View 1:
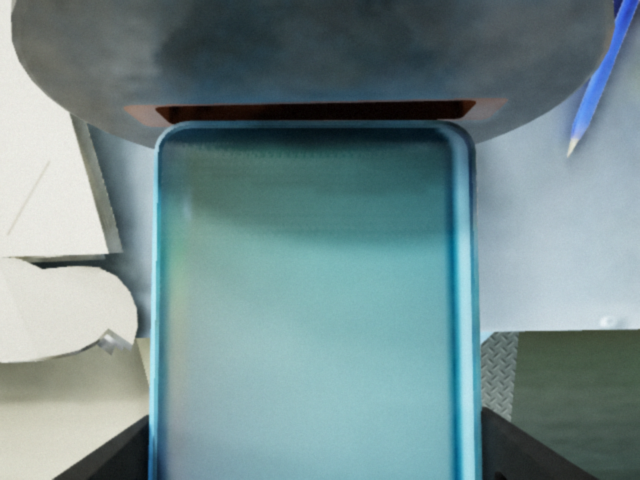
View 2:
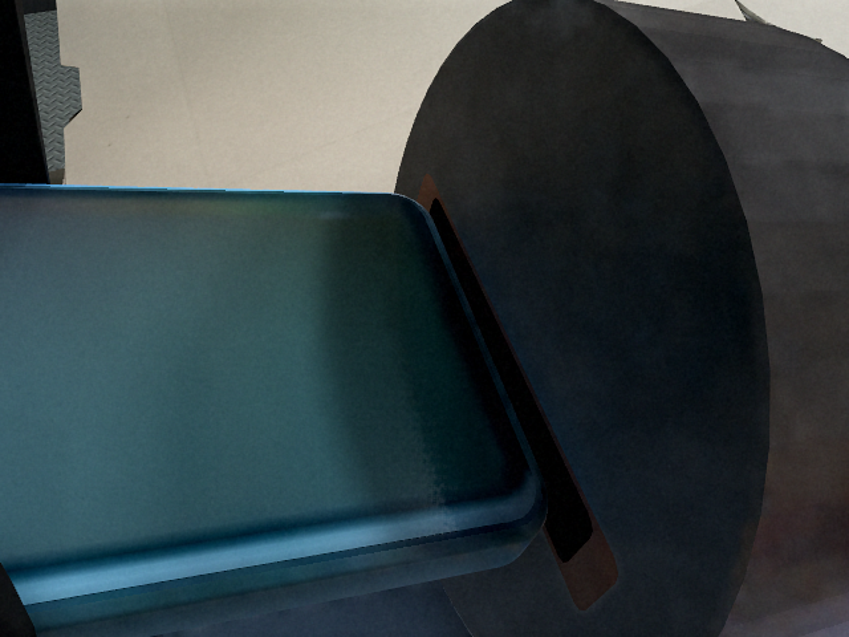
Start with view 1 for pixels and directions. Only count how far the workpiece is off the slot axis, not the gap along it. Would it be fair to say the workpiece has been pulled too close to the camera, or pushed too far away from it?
pulled
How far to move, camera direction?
2 mm away from the camera.
